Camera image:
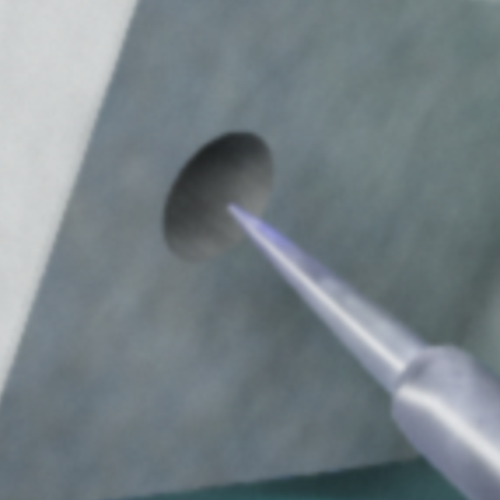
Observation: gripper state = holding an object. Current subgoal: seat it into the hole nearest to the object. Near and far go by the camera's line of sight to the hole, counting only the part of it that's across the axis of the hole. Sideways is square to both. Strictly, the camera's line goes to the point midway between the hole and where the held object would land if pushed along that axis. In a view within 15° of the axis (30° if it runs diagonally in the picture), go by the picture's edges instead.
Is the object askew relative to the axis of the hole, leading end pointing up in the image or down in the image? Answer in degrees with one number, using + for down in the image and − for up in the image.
-7
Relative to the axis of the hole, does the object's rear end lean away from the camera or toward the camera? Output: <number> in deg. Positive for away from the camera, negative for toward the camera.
13
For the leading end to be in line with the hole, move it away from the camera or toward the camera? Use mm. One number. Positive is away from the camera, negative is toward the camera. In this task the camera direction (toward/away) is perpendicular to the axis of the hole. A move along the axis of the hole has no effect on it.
-0.2
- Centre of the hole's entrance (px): (219, 197)
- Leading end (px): (230, 206)
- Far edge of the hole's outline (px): (256, 222)
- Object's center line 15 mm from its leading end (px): (360, 323)
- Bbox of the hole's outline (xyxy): [162, 131, 273, 262]
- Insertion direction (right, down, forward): [-0.68, -0.35, 0.64]
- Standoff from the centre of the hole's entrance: 1.3 mm
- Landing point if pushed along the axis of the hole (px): (220, 199)
